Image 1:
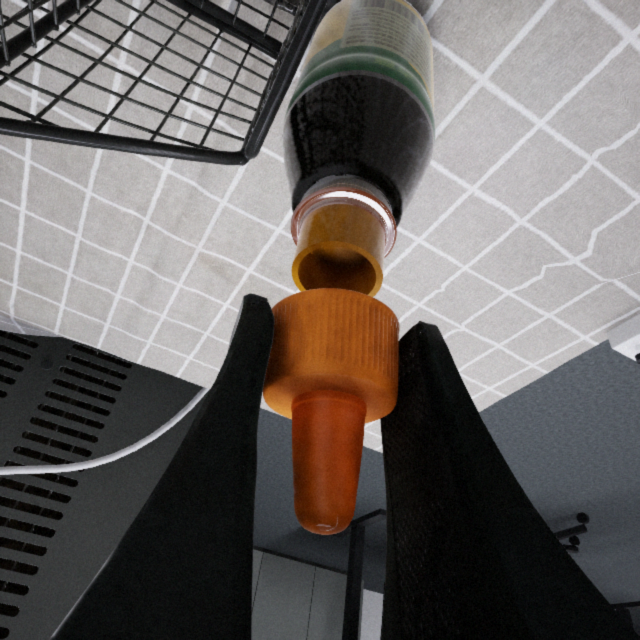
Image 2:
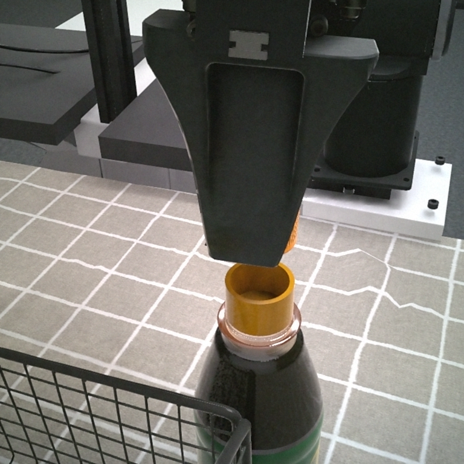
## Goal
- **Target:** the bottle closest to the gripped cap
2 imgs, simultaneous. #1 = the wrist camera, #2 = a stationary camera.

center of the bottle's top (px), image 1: (336, 276)
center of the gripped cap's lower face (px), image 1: (332, 326)
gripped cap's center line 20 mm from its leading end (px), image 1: (328, 404)
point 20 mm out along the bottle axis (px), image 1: (327, 333)
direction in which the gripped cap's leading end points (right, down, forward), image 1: [0.06, -0.84, 0.54]
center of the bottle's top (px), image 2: (259, 279)
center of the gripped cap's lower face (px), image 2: (250, 233)
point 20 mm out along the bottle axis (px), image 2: (260, 235)
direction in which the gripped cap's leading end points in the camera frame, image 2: [-0.10, 0.84, 0.53]
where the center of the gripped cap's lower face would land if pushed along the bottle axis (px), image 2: (249, 278)
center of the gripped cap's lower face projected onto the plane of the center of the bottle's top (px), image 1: (341, 267)
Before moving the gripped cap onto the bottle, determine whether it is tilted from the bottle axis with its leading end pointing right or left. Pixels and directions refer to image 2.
left
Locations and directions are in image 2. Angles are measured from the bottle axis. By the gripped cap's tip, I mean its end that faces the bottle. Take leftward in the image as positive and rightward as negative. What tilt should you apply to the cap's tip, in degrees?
-6°
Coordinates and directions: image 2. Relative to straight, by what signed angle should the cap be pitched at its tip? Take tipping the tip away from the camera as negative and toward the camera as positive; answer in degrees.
-5°
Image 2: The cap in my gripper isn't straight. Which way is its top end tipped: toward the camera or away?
Away from the camera.
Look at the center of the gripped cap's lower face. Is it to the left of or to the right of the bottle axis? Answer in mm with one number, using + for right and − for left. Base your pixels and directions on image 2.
-3.6
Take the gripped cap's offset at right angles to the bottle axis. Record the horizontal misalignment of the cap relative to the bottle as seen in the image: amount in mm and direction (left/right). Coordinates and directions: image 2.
3.6 mm left
